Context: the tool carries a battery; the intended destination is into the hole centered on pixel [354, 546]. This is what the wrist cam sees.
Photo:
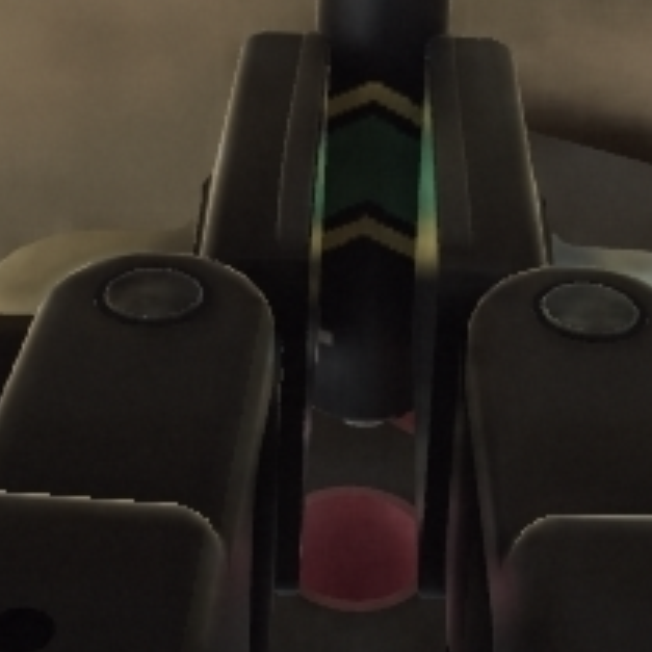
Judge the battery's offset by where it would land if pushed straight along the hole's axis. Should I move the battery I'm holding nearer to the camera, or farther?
I should move it nearer.
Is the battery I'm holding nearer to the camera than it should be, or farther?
It's farther than it should be.
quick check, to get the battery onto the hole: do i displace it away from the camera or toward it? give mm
toward the camera, 7.2 mm
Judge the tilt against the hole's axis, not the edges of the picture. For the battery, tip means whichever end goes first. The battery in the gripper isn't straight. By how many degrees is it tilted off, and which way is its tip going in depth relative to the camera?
17°, tip toward the camera
